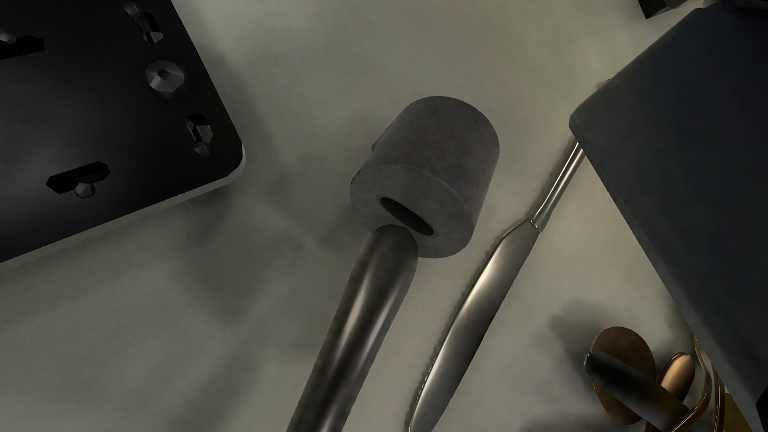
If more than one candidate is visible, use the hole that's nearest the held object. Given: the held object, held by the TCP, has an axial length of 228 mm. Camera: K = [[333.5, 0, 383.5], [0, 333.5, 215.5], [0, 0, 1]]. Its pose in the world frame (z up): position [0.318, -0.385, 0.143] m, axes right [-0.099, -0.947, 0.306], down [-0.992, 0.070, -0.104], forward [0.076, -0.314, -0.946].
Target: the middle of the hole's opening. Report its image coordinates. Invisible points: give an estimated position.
(406, 216)

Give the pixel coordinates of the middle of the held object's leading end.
(402, 229)

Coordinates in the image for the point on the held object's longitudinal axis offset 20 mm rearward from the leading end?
(378, 286)

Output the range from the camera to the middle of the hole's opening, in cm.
10.0 cm

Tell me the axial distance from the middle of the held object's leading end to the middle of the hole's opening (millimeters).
3

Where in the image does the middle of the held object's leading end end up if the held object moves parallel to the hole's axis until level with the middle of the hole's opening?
(406, 222)

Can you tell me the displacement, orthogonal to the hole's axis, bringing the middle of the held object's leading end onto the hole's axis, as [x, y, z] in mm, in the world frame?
[1.5, 0.5, 2.2]

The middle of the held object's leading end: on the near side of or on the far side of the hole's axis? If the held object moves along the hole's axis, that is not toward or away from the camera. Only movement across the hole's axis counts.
Far side

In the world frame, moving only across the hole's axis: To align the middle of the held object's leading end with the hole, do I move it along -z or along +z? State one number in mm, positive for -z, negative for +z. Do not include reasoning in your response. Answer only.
-2

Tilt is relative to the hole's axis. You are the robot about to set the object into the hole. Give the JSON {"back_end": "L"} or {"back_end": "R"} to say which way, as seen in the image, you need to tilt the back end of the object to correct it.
{"back_end": "L"}

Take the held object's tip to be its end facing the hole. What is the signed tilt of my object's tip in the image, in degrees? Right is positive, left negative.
-4°

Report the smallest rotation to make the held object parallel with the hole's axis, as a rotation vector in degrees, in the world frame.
[-2, 0, -3]

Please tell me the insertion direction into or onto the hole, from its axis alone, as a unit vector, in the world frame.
[0.70, -0.62, -0.36]
